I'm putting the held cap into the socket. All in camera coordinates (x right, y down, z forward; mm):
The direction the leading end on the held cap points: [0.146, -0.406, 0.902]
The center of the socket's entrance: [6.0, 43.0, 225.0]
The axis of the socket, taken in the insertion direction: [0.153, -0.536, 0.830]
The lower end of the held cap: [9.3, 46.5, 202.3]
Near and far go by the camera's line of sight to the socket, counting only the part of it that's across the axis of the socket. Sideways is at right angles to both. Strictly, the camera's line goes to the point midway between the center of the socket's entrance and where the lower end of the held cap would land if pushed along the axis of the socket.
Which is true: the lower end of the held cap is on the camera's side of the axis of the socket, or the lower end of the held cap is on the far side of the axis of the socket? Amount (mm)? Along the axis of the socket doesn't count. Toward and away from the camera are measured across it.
10 mm to the camera's side

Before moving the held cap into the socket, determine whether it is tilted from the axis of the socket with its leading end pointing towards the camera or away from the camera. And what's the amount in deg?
9 degrees away

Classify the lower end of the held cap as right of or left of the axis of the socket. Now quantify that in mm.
5 mm right
